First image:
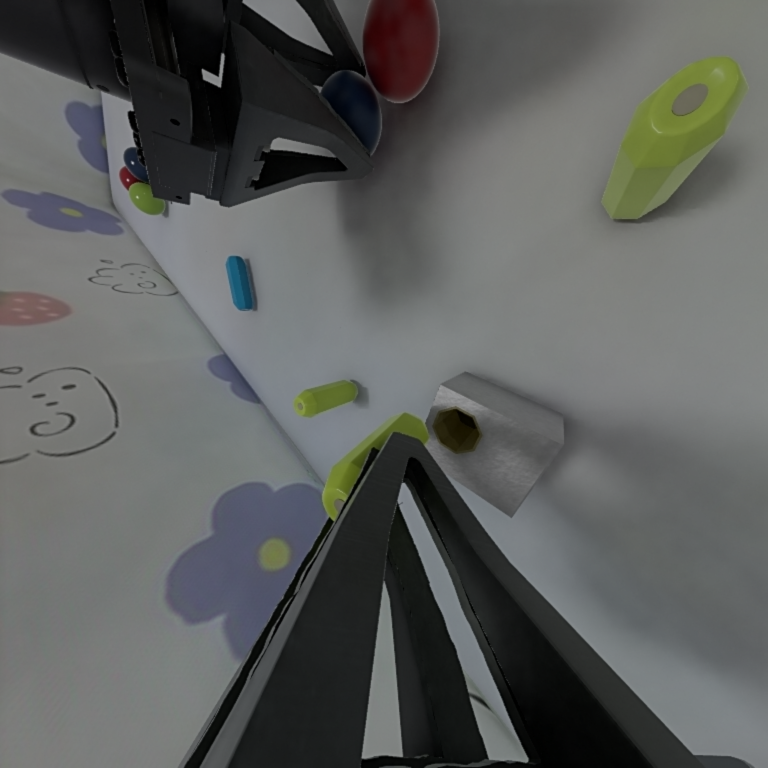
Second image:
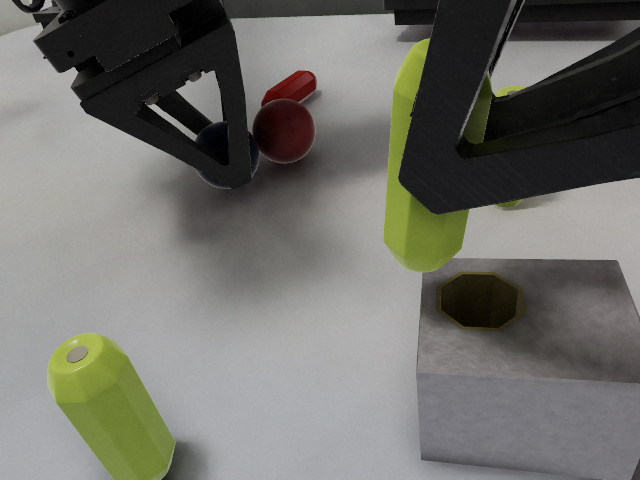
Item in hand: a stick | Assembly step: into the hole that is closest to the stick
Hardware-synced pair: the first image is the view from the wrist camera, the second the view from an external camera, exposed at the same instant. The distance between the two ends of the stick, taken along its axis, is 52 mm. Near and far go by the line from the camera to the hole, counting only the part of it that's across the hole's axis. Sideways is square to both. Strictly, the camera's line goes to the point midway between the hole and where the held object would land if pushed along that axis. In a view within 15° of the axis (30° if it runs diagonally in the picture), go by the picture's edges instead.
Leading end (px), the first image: x=412, y=427
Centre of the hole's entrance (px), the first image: x=455, y=430
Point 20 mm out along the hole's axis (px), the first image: x=439, y=447
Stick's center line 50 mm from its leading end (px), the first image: x=344, y=503
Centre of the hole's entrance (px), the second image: x=479, y=299
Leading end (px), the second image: x=419, y=255
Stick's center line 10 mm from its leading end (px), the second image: x=423, y=224
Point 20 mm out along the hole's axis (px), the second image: x=482, y=239
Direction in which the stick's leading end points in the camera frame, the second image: [0.03, 0.77, 0.64]
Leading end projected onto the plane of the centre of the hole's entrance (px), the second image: x=421, y=300
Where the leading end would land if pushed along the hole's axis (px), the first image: x=427, y=416
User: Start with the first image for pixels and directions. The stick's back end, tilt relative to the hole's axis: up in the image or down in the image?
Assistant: Down
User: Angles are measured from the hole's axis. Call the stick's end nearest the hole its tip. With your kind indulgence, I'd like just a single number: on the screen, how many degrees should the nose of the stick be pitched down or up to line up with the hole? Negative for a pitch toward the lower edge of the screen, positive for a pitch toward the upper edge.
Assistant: -8°
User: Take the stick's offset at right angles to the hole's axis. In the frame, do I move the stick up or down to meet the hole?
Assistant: down
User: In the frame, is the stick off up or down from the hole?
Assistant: up
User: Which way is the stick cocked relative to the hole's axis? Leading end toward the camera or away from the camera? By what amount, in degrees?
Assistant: Away, 1°
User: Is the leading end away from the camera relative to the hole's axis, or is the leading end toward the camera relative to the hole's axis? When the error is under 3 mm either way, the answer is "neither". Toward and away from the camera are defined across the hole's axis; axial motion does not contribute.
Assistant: Away
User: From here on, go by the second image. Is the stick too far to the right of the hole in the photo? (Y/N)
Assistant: N
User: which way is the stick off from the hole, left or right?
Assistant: left
